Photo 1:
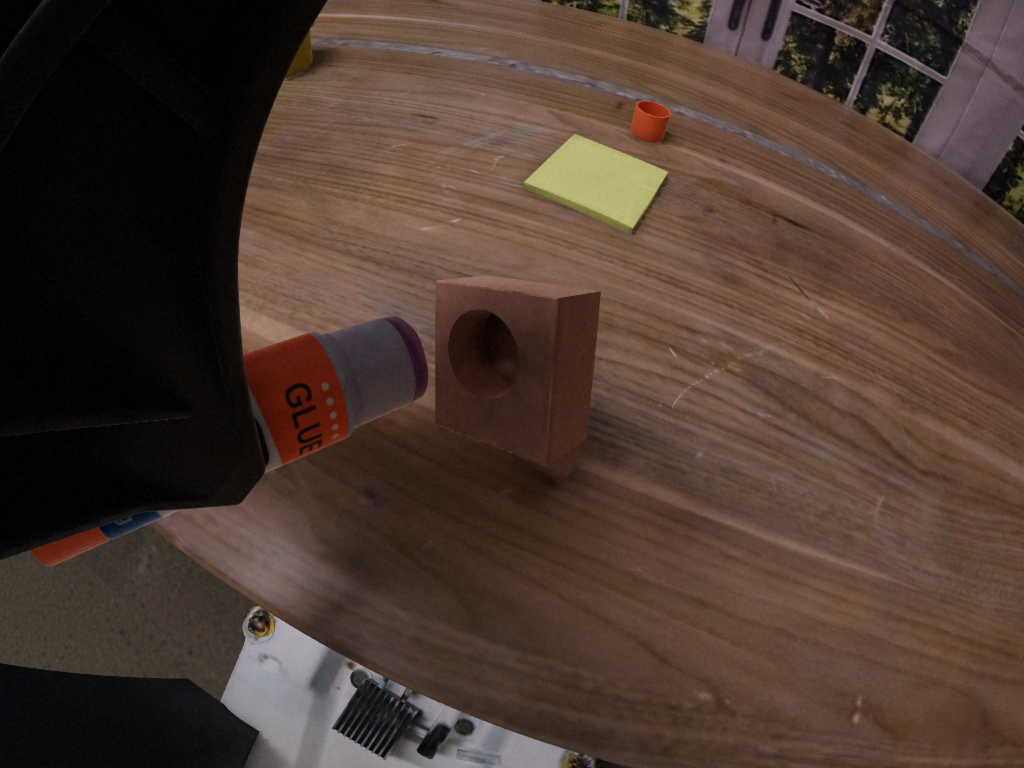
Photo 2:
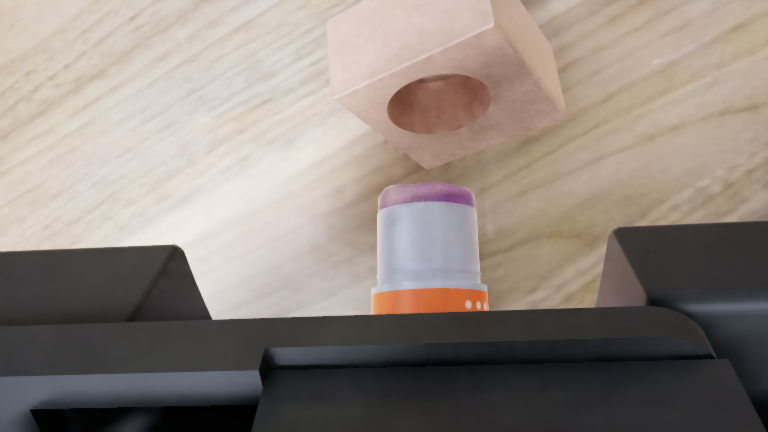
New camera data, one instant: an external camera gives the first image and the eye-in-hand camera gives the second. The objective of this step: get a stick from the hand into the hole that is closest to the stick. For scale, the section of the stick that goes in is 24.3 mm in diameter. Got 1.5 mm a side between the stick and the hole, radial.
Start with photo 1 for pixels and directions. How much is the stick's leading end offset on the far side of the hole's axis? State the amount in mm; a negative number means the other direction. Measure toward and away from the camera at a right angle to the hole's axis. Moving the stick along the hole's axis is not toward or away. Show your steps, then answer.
Photo 1: leading end at [408, 355], hole at [481, 354]
Photo 2: leading end at [425, 190], hole at [439, 105]
Let g be the gap along the axis, d the offset away from photo 1's camera, and s the offset downward in photo 1
s ≈ -5.2 mm
In photo 1 it looks 18.9 mm out along the axis: 0.67 g + 0.74 d + 0.02 s = 18.9
In photo 2 it looks -6.3 mm across the axis (right is positive): -0.7 d + 0.72 s = -6.3
Solving: g = 24.3 mm, d = 3.7 mm
Answer: 3.7
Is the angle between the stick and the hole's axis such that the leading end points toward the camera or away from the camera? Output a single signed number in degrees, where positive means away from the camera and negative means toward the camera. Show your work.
Leading end at [408, 355]
30 mm back along its center line: [306, 392]
If it were straight, that would be at [313, 380]
The difference has a component of 12.5 px away from the camera
At about 1.93 px/mm, that's 12.5 / 1.93 = 6.5 mm
Its back end leans asin(6.5 / 30) = 13° that way, so its leading end points toward the camera
Answer: -13
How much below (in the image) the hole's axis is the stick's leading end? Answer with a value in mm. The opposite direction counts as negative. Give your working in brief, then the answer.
Leading end at [408, 355], hole at [481, 354]
Gap along the axis ≈ 24.4 mm
Pushed straight in, it lands at [468, 340]
Its miss has a component of 17.1 px up in the image
Scale that way ≈ 3.32 px/mm
Offset = 17.1 / 3.32 = 5.2 mm
Answer: -5.2
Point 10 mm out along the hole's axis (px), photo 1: [458, 361]
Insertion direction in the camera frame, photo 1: [0.60, -0.23, 0.77]
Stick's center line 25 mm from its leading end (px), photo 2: [428, 292]
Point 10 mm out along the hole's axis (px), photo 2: [443, 138]
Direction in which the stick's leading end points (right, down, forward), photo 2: [-0.02, -0.98, 0.22]
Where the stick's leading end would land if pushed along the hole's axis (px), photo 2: [415, 107]
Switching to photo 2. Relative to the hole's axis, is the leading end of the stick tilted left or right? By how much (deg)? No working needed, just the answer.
Right, 5°
